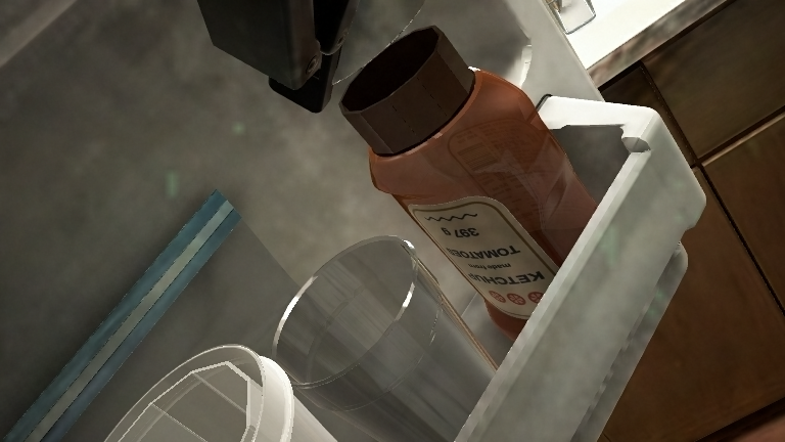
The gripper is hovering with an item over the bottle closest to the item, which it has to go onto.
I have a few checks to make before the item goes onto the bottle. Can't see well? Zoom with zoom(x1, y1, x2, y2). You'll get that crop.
zoom(230, 0, 500, 270)
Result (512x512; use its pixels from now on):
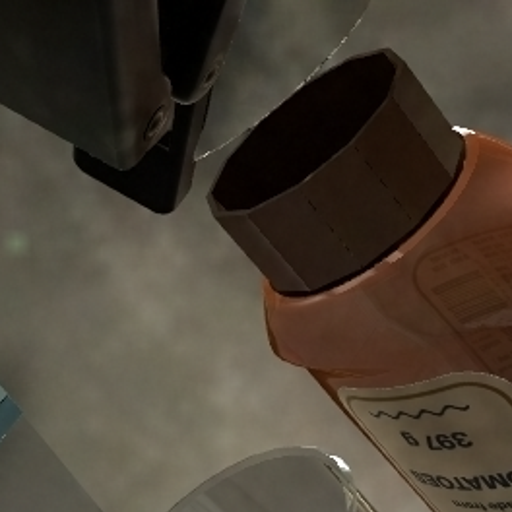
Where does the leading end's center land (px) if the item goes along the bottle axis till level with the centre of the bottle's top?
(307, 131)
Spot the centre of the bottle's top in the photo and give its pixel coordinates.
(301, 130)
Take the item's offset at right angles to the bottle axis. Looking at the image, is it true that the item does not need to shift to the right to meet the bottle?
Yes
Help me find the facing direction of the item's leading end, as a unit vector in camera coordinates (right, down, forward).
[0.60, 0.66, 0.45]
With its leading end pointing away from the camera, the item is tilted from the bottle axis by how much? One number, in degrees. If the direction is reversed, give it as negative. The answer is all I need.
-0.9
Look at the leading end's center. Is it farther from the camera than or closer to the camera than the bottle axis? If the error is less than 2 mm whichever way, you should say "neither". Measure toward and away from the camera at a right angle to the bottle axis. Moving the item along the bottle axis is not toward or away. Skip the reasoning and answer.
closer
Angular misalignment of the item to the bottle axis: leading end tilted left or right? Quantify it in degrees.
0.0 degrees
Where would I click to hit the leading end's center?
(258, 71)
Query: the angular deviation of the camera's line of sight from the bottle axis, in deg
72.0
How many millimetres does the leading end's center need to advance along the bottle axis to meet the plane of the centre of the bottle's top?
15 mm
